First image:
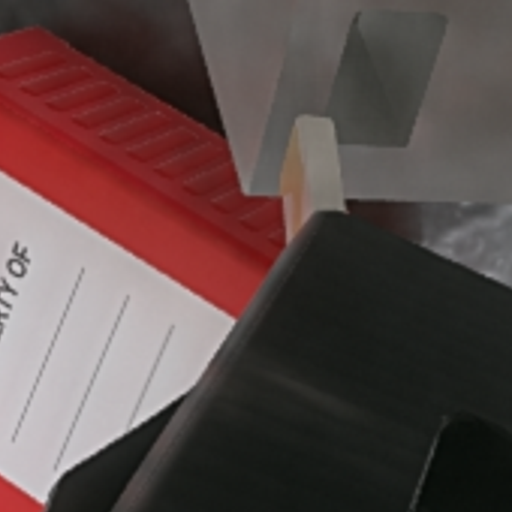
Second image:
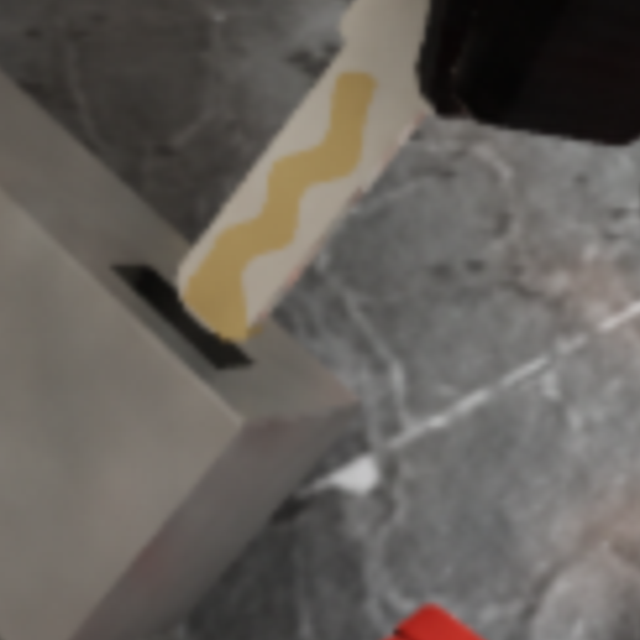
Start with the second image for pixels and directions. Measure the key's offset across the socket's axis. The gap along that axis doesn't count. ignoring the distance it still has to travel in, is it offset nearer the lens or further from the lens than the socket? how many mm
nearer the lens, 6.4 mm

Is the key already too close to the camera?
Yes

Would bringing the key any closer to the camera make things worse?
Yes

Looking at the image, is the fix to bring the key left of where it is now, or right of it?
The fix is to bring it left.

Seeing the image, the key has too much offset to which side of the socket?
The right

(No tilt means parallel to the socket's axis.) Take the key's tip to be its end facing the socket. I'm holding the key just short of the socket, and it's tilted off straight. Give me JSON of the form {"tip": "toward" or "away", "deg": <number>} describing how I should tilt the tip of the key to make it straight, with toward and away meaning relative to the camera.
{"tip": "toward", "deg": 8.2}
